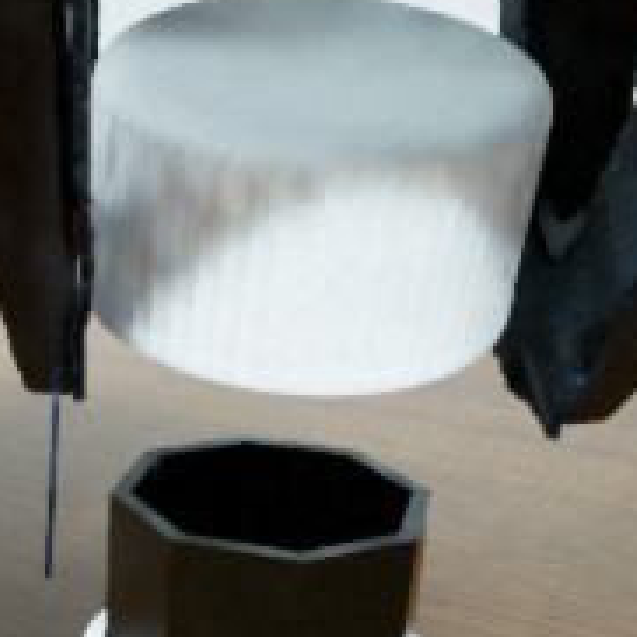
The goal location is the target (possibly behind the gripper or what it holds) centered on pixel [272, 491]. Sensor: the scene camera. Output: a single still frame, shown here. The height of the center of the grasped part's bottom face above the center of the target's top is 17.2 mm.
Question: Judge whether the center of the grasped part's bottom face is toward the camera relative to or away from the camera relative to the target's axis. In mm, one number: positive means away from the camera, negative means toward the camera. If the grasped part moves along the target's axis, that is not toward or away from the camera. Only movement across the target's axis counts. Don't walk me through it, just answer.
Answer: -1.7
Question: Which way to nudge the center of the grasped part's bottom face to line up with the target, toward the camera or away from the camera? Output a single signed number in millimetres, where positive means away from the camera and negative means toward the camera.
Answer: 1.7
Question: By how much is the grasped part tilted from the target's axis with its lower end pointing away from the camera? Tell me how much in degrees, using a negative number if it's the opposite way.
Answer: 14
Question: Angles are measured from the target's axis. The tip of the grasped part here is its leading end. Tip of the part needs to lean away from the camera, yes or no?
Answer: No
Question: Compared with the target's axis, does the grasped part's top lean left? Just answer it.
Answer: no
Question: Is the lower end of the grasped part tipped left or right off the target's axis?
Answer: left
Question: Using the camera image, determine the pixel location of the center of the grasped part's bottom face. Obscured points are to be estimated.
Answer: [288, 282]
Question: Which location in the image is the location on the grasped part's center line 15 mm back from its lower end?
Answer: [317, 81]
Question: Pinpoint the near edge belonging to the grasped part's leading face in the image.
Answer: [275, 396]
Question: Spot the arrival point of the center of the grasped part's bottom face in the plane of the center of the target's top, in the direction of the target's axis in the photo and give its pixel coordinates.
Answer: [270, 499]
